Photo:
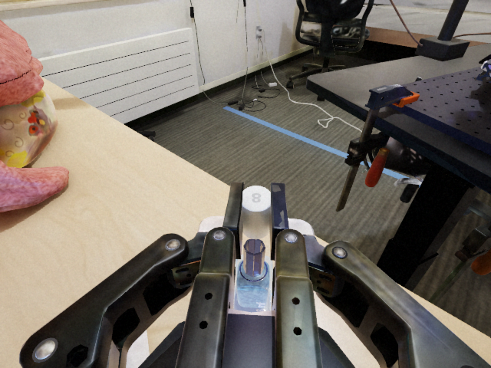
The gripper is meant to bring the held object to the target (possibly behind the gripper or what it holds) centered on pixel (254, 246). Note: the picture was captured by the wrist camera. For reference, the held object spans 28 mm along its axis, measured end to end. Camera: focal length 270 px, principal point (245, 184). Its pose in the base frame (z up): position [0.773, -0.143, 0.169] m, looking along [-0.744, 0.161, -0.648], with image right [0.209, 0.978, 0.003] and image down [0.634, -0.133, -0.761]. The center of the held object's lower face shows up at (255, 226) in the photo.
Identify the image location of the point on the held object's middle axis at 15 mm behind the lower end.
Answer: (256, 211)

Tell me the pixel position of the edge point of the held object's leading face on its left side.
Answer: (240, 225)

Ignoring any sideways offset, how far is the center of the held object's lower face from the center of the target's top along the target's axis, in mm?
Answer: 15.3 mm

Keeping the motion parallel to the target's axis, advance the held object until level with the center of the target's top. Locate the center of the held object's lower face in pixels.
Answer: (255, 242)

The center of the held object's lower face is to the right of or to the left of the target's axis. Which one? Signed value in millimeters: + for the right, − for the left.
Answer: 0.4

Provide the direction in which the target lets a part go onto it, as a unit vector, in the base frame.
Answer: [0.00, 0.00, -1.00]

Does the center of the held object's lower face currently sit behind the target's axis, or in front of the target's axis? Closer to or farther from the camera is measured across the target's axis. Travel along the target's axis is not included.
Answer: Behind

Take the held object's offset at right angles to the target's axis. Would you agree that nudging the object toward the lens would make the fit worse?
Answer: No

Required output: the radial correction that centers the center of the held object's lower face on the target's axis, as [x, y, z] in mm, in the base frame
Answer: [3.0, -1.2, 0.0]

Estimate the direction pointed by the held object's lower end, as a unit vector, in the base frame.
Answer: [-0.16, 0.05, -0.99]

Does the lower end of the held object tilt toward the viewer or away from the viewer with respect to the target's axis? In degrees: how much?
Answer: 10° away

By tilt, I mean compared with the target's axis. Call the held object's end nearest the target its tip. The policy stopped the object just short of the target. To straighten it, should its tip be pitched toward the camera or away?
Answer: Its tip should be pitched toward the camera.

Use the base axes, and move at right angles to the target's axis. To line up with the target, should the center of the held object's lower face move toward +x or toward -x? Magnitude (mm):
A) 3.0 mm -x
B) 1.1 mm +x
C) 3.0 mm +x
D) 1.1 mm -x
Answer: C
